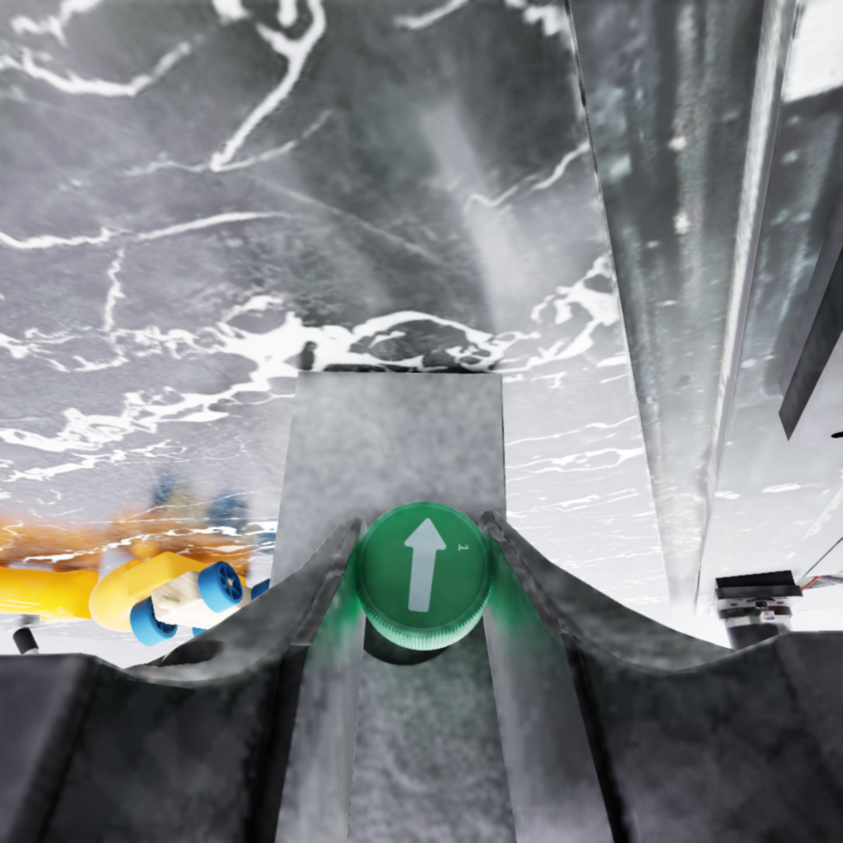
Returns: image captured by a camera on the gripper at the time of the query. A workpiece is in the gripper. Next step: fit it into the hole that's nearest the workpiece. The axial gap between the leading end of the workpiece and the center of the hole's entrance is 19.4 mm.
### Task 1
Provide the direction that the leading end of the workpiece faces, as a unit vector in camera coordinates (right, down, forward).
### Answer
[0.02, 0.51, 0.86]

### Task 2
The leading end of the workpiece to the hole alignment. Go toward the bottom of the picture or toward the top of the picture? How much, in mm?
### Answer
0.5 mm down

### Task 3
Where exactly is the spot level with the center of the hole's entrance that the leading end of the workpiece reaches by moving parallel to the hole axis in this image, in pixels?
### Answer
(425, 595)

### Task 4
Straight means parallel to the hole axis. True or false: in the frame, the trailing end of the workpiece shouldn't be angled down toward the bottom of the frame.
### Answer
False

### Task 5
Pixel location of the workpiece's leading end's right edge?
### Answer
(489, 581)

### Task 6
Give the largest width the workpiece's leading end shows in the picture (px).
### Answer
131

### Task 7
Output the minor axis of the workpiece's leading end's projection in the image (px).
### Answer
130

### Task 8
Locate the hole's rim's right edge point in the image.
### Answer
(468, 597)

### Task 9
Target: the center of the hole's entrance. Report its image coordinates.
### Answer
(405, 597)

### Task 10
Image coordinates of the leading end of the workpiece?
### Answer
(424, 581)

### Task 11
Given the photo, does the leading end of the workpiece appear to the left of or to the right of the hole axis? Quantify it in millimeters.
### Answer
5.1 mm right

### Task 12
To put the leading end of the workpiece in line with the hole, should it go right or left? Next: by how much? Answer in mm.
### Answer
5.1 mm left

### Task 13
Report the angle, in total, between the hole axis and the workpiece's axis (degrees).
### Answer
5
